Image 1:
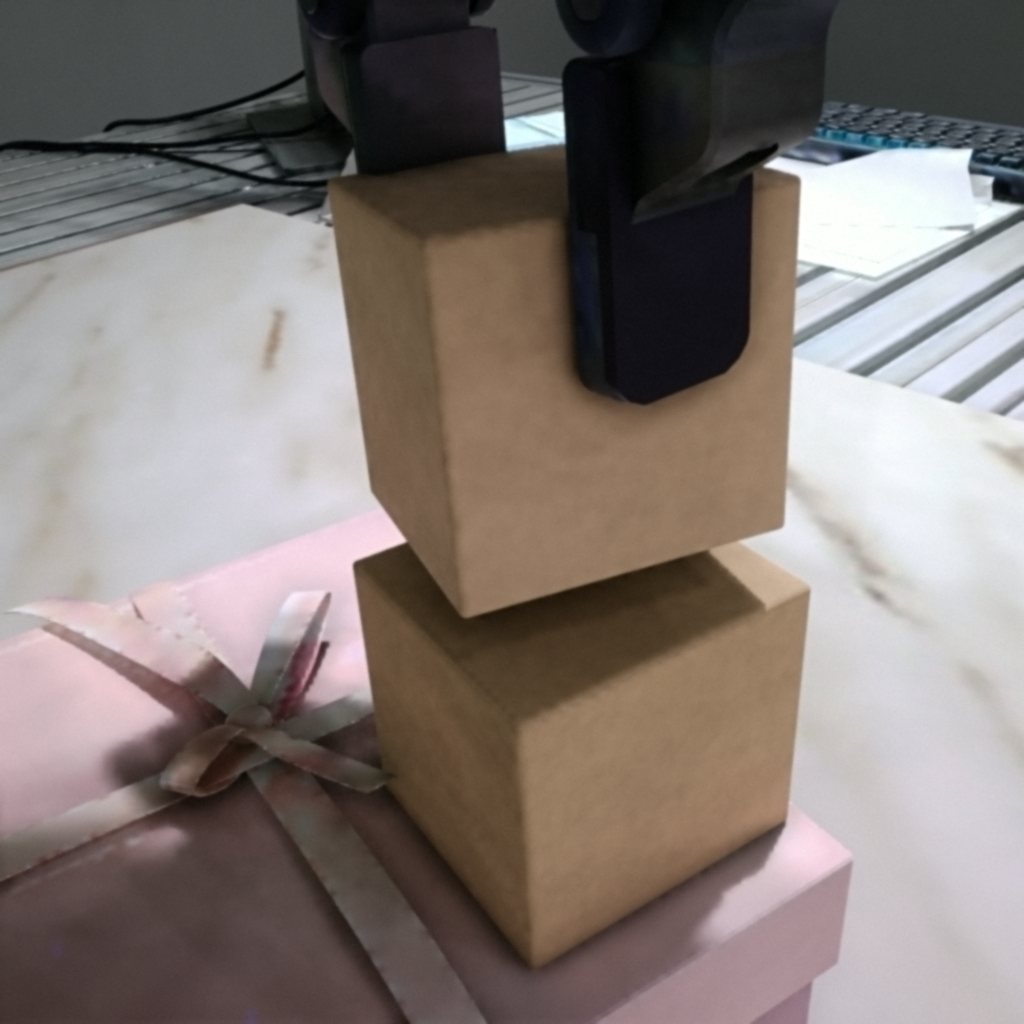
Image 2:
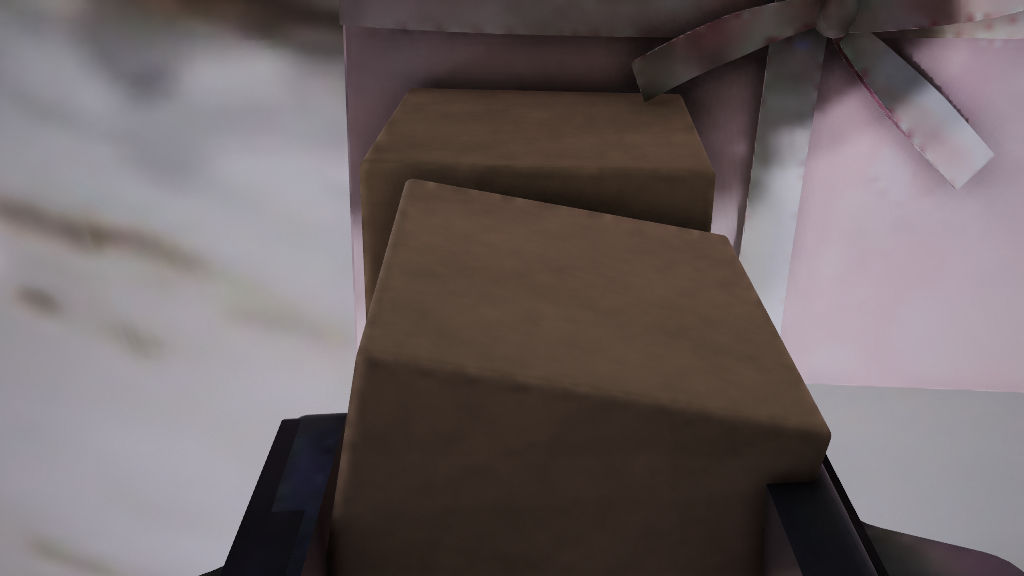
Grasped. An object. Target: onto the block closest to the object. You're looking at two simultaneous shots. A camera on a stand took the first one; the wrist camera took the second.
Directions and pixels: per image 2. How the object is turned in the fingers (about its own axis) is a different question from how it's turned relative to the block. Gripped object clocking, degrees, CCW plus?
-15°
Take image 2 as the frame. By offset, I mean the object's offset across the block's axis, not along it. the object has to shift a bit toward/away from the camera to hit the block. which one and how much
away, 0.8 mm
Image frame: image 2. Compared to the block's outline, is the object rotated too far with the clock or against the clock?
with
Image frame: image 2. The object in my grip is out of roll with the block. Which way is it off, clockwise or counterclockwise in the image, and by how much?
Clockwise, by 10°.
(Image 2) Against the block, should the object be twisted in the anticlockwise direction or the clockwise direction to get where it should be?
anticlockwise
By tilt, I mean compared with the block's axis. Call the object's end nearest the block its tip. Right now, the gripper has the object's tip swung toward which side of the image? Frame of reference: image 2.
Left
